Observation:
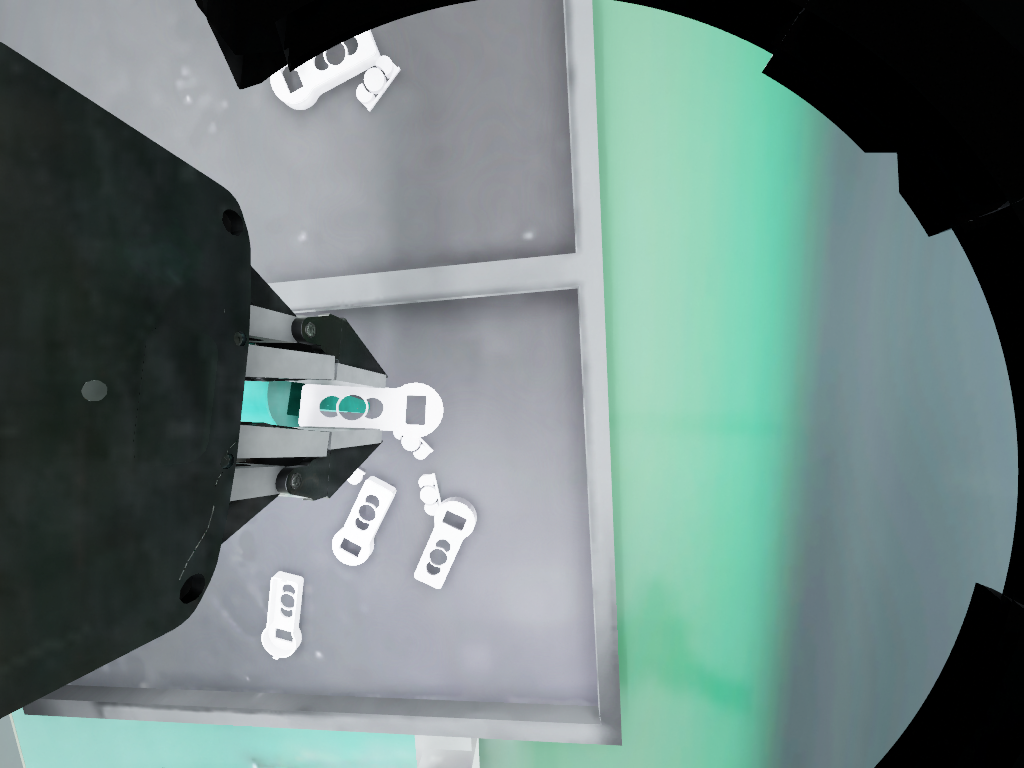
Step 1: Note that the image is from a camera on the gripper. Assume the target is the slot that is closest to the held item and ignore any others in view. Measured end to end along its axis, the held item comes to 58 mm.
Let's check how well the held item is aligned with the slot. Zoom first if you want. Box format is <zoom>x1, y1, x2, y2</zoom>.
<zoom>280, 300, 480, 500</zoom>
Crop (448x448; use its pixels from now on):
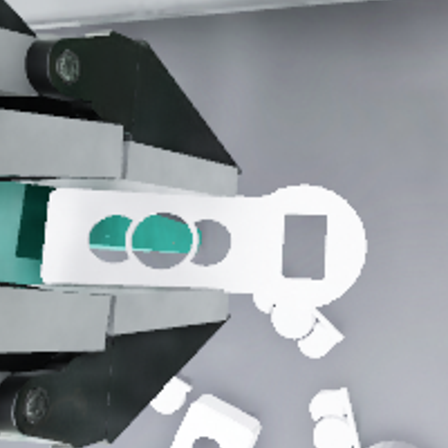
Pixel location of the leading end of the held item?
[50, 237]
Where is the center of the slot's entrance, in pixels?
[38, 208]
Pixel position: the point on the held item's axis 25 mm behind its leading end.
[192, 243]
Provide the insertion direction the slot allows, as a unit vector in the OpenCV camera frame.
[-0.99, -0.04, 0.12]
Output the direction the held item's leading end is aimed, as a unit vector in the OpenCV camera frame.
[-0.96, -0.06, -0.26]
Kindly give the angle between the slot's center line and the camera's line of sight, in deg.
53.3
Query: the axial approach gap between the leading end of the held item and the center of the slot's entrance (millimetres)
3
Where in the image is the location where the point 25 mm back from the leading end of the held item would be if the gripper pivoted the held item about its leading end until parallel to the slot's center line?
[176, 243]
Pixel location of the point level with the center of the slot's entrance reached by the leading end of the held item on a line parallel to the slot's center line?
[34, 237]
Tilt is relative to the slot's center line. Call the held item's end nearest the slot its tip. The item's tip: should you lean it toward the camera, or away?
away
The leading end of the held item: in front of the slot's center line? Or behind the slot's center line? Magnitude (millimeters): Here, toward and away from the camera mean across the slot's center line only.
0 mm
